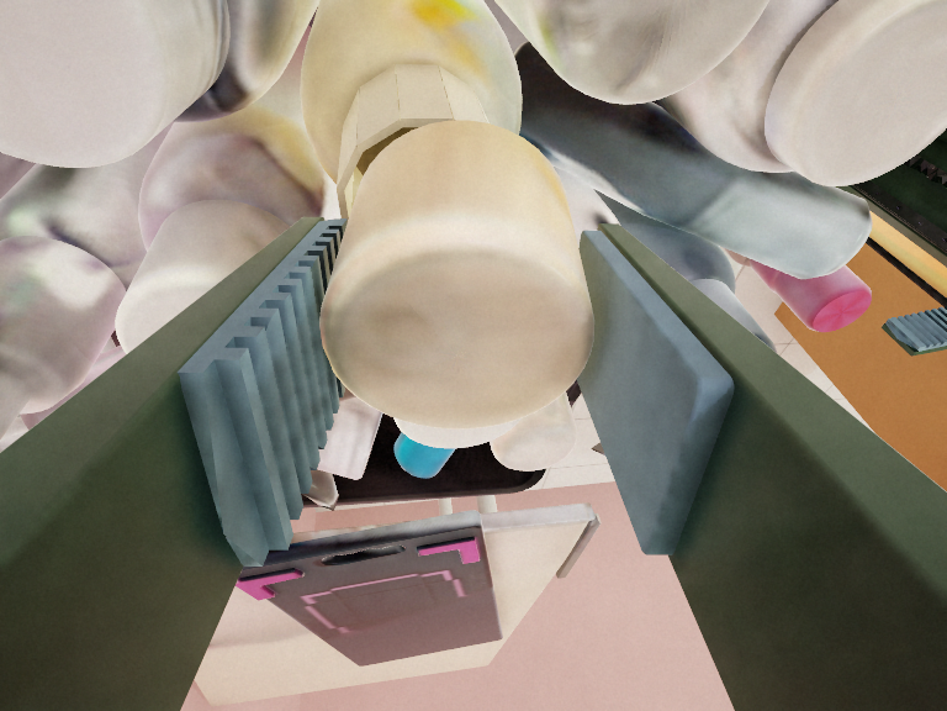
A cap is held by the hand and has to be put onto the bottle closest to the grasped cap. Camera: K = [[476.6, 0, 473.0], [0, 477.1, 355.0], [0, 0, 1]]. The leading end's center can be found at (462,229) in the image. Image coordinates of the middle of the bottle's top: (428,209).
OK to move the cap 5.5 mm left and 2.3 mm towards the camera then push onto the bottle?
No. Swing the cap's rear end 7° right, pivoting on its leading end. Then make that move, and guide it straight on.
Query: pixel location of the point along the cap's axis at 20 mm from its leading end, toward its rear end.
(461,298)
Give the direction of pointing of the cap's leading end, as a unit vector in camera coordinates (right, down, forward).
[-0.01, -0.72, 0.69]
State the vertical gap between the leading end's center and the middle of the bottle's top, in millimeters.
5.4
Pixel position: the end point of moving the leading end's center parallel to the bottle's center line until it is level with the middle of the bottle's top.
(458,214)
